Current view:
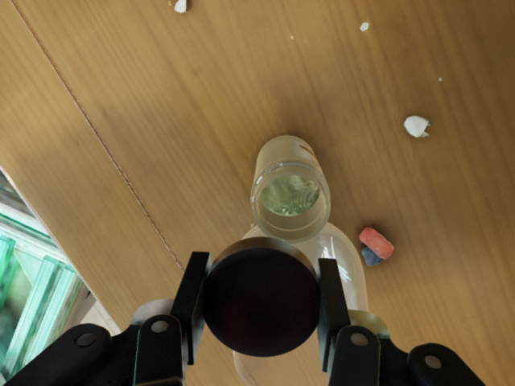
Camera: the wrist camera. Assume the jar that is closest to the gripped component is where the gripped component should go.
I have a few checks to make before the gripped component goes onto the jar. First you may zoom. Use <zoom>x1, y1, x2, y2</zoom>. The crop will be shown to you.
<zoom>170, 126, 430, 386</zoom>
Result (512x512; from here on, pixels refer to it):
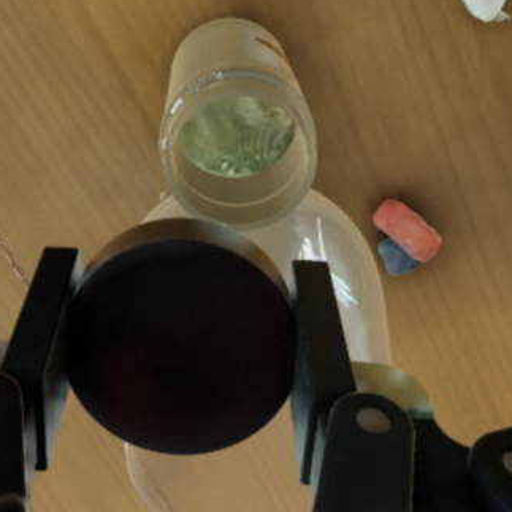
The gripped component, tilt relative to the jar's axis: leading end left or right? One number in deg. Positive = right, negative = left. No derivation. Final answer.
+0.1
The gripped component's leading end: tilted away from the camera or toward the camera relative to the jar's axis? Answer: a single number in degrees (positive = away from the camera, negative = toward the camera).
+5.8
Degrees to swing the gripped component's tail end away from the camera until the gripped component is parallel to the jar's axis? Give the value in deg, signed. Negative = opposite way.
+5.8
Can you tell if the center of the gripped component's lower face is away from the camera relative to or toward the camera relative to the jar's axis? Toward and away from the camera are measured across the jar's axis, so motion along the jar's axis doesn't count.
Away
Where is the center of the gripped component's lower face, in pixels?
(182, 321)
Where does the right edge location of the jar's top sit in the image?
(317, 160)
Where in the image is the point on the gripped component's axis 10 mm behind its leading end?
(180, 347)
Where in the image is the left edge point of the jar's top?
(162, 164)
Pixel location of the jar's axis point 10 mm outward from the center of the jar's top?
(241, 178)
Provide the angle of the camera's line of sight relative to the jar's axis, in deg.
22.0
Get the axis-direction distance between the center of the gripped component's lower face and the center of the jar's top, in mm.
45.2
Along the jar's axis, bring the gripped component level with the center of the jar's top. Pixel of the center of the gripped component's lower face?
(187, 219)
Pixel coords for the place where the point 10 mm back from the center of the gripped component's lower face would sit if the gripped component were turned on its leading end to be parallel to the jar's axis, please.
(180, 352)
